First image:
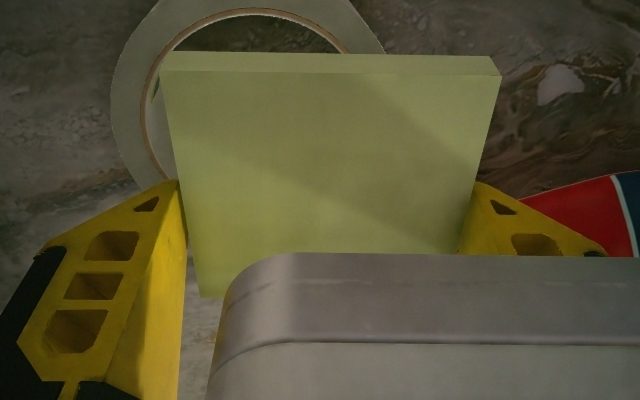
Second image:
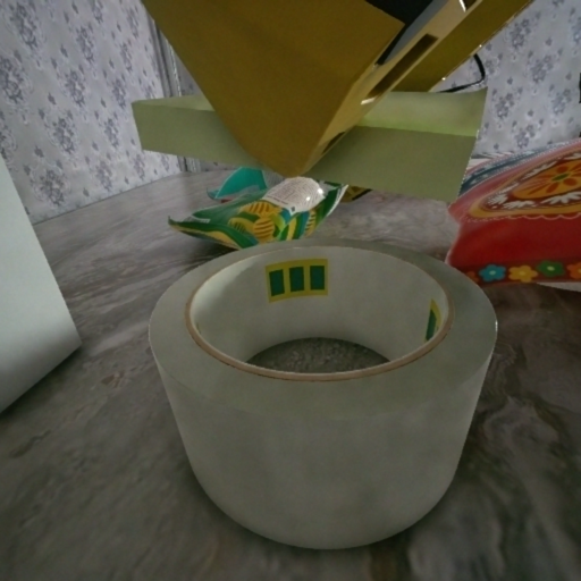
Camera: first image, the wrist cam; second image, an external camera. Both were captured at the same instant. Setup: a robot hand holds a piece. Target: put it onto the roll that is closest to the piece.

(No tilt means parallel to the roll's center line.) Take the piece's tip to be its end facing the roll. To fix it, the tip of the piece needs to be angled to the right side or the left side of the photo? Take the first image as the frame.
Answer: It needs to be angled to the left side.

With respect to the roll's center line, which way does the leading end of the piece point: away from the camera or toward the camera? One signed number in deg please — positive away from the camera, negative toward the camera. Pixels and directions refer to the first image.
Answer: -7.3
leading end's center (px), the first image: (325, 179)
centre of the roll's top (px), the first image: (259, 127)
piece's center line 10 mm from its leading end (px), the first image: (326, 202)
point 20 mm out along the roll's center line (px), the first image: (259, 153)
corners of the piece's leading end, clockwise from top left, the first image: (168, 50), (489, 55), (437, 271), (206, 269)
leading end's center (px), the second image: (331, 140)
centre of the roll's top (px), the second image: (314, 288)
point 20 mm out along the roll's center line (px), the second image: (312, 227)
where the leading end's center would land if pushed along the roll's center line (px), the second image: (331, 265)
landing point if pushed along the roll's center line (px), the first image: (312, 121)
